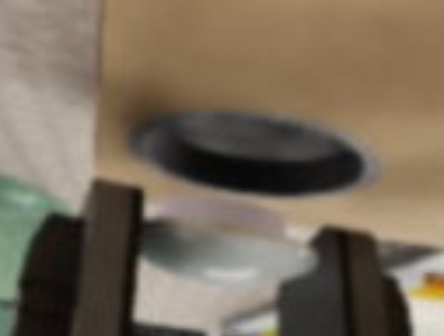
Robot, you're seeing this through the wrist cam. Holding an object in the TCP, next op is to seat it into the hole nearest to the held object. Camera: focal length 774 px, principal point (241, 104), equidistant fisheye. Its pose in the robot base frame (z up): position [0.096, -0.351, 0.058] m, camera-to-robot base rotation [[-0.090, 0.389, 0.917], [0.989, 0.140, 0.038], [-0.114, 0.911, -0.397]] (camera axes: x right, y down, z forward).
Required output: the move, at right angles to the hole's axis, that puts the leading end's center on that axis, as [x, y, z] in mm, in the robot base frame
[0.7, 3.7, 0.0]

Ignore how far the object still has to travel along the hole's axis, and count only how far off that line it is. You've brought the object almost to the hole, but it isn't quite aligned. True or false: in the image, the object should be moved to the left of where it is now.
False

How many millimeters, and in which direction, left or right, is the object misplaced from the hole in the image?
3.7 mm, left

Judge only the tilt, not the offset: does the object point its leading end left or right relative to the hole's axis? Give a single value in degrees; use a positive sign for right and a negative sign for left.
1

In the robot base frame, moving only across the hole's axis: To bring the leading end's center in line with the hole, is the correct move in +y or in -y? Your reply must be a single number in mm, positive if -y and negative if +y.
-3.7
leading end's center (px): (223, 213)
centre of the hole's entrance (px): (253, 161)
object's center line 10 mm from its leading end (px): (214, 279)
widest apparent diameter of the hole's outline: 223 px
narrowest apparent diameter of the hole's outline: 75 px
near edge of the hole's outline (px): (260, 119)
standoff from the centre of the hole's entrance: 9.1 mm
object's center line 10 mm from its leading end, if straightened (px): (214, 279)
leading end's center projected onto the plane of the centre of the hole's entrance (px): (230, 156)
